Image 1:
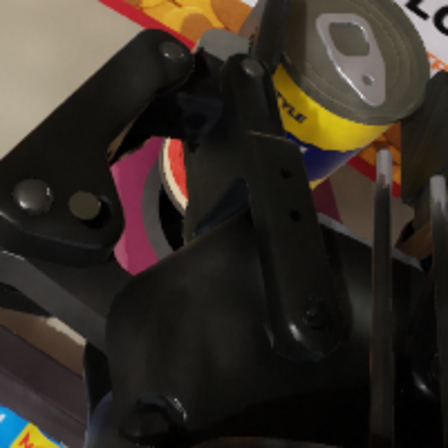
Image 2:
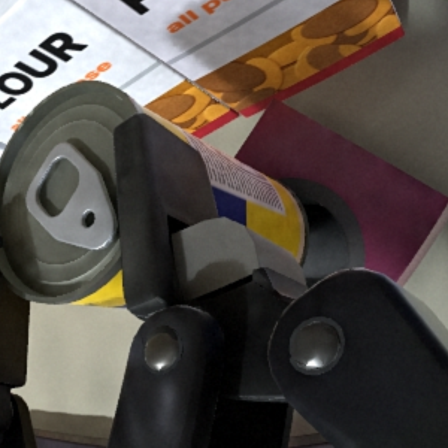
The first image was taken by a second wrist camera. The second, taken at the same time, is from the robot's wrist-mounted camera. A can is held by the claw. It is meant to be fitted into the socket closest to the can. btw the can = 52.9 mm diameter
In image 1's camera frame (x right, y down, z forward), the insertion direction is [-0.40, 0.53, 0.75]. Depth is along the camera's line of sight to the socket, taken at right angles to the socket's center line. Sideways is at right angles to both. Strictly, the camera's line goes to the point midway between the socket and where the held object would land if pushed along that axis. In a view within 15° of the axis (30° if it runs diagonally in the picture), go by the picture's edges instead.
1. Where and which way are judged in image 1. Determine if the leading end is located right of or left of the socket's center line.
left
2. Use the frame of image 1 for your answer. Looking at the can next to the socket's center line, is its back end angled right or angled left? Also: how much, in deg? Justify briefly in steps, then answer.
Leading end at (224, 170)
50 mm back along its center line: (285, 108)
If it were straight, that would be at (283, 107)
The difference has a component of 2.4 px right
At about 3.04 px/mm, that's 2.4 / 3.04 = 0.8 mm
Its back end leans asin(0.8 / 50) = 1° that way, so its leading end points left
Answer: 1° right
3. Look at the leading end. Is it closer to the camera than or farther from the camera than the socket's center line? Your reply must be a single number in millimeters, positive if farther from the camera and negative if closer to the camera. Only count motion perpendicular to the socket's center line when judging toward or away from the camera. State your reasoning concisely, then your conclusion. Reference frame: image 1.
Image 1: leading end at (224, 170), socket at (225, 213)
Image 2: leading end at (241, 242), socket at (276, 264)
Let g be the gap along the axis, d the offset away from image 1's camera, and s the offset to the right in image 1
s ≈ -11.6 mm
In image 1 it looks 10.6 mm out along the axis: 0.53 g + 0.85 d + 0.03 s = 10.6
In image 2 it looks -6.5 mm across the axis (down is positive): -0.99 d - 0.16 s = -6.5
Solving: g = 7.1 mm, d = 8.4 mm
Answer: 8.4
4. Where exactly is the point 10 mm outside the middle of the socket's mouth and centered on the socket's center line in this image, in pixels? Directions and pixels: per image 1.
(236, 203)
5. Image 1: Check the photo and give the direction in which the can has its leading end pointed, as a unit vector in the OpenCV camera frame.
[-0.41, 0.53, 0.74]
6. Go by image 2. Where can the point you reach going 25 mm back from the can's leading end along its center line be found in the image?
(208, 234)
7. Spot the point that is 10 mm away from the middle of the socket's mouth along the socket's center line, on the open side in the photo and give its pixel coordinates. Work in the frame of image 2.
(265, 263)
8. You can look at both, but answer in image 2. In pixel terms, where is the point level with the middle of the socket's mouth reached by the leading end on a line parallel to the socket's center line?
(250, 244)
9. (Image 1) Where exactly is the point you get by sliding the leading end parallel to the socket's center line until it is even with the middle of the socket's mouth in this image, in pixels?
(217, 178)
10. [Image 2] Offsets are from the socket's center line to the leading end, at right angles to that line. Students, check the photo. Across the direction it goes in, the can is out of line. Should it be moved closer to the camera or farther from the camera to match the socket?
Closer
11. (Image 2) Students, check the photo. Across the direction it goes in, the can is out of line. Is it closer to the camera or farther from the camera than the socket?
Farther
